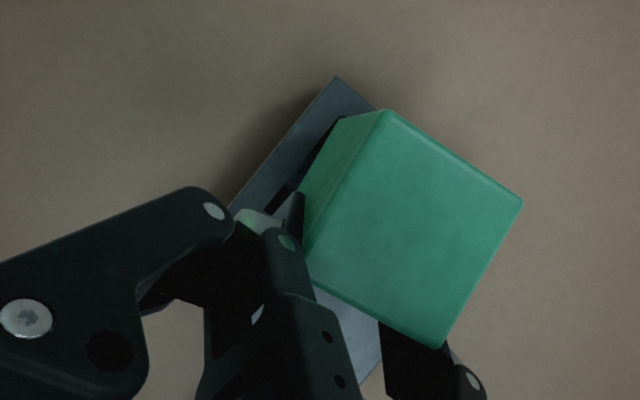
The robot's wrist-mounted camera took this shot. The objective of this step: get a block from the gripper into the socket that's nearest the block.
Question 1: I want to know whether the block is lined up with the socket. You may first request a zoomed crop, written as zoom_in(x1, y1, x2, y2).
zoom_in(210, 10, 560, 360)
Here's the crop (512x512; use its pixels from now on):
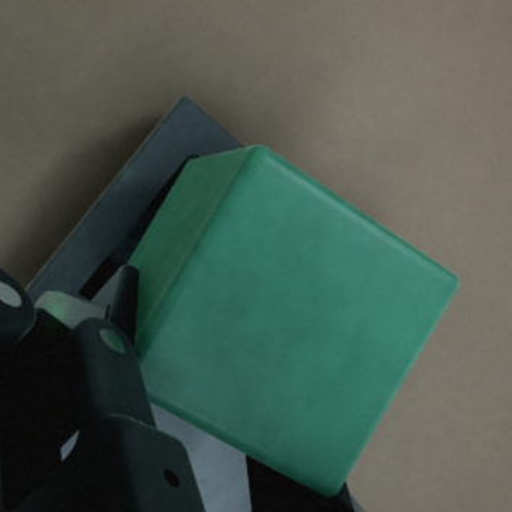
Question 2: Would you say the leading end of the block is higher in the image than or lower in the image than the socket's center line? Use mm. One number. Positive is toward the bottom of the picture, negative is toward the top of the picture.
+0.9
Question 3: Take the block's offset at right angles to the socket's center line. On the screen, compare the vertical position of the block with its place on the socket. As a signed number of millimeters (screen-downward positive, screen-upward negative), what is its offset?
+0.9 mm
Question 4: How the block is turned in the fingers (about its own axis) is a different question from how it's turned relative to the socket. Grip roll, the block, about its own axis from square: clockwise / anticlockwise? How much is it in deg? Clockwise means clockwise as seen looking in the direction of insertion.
Anticlockwise, 7.4°
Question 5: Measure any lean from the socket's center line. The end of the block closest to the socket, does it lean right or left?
It leans left.
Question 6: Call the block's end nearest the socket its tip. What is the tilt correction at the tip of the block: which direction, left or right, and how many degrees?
Right, 5.3°
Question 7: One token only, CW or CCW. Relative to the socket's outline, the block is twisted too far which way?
CCW
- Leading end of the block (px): [219, 293]
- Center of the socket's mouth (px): [204, 284]
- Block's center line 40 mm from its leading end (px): [279, 321]
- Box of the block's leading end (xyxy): [86, 156, 344, 420]
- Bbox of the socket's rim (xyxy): [72, 150, 332, 412]
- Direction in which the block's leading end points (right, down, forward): [-0.21, -0.11, 0.97]
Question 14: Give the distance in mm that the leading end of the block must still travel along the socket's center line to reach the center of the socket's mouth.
Hard to tell from nearly end-on: about 0 to 15 mm. A look from the side would settle it.
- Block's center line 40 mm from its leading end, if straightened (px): [261, 321]
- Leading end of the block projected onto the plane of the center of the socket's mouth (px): [211, 287]
